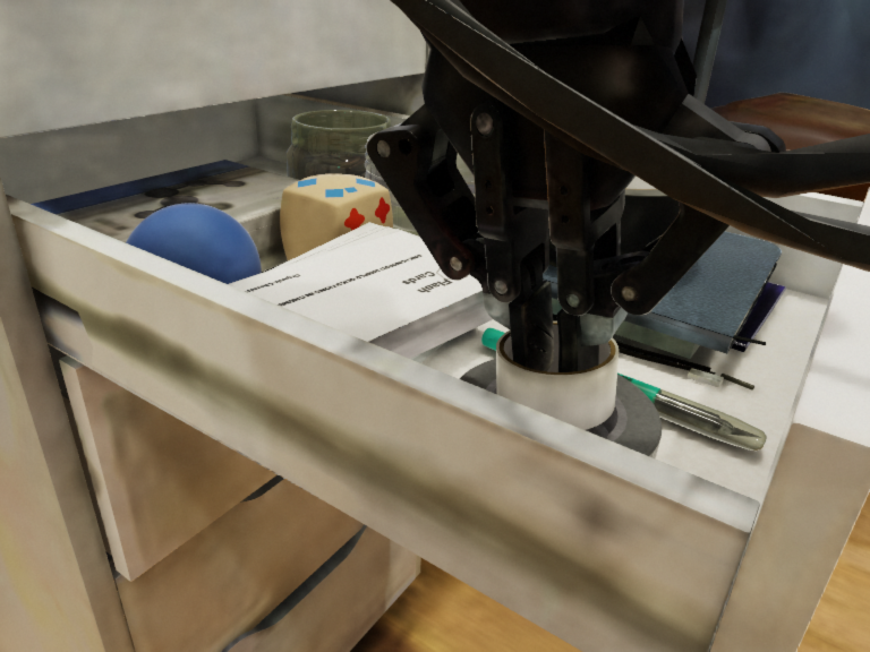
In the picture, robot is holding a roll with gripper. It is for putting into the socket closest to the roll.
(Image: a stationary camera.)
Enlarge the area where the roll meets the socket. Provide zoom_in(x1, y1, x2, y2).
zoom_in(380, 280, 610, 510)
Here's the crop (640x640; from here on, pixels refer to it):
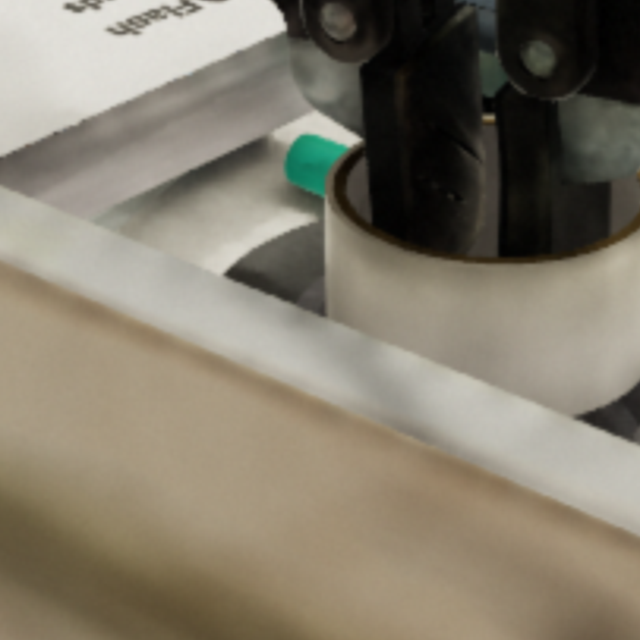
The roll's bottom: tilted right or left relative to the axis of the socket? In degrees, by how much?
right, 6 degrees
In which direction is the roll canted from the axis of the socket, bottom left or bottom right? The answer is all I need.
right
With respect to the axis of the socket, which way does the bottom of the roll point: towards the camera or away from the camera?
towards
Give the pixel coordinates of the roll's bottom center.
(488, 332)
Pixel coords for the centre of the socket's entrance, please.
(484, 350)
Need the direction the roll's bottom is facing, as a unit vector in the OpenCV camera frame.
[0.05, 0.90, 0.43]
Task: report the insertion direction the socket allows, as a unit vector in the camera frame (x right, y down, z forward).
[-0.04, 0.88, 0.47]
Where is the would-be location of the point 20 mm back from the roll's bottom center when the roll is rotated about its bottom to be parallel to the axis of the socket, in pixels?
(507, 208)
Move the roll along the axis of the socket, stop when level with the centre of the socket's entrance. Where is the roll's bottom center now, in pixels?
(486, 347)
